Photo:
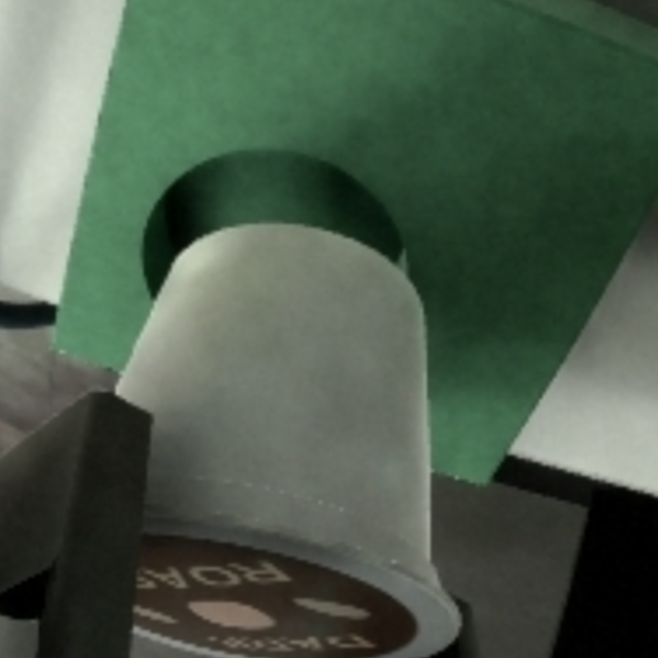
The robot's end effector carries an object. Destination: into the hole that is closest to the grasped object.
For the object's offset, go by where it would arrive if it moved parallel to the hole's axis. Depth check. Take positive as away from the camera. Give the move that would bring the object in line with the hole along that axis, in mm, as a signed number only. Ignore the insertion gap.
+4
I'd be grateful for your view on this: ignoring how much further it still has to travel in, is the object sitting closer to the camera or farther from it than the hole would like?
closer
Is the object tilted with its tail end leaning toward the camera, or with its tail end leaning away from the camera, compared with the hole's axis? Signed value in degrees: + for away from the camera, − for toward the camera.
19
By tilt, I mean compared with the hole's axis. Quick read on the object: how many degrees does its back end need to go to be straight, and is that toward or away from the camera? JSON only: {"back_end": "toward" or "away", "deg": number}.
{"back_end": "toward", "deg": 19}
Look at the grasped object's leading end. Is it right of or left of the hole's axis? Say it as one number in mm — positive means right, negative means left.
5
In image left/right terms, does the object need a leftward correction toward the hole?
Yes
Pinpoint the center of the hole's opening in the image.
(271, 271)
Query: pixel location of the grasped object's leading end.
(294, 311)
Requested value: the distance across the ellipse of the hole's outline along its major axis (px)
267
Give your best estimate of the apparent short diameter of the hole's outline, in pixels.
225
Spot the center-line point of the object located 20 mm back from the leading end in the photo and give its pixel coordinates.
(270, 433)
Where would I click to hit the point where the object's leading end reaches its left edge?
(166, 284)
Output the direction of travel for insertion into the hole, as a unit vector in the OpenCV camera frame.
[0.15, -0.46, 0.88]
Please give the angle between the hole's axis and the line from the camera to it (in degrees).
32
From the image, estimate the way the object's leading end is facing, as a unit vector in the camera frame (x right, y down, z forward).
[0.18, -0.71, 0.68]
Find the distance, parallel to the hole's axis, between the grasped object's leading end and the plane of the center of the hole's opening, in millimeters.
16 mm
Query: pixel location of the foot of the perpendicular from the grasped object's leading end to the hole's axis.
(258, 326)
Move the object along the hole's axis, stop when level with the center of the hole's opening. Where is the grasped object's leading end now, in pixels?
(304, 257)
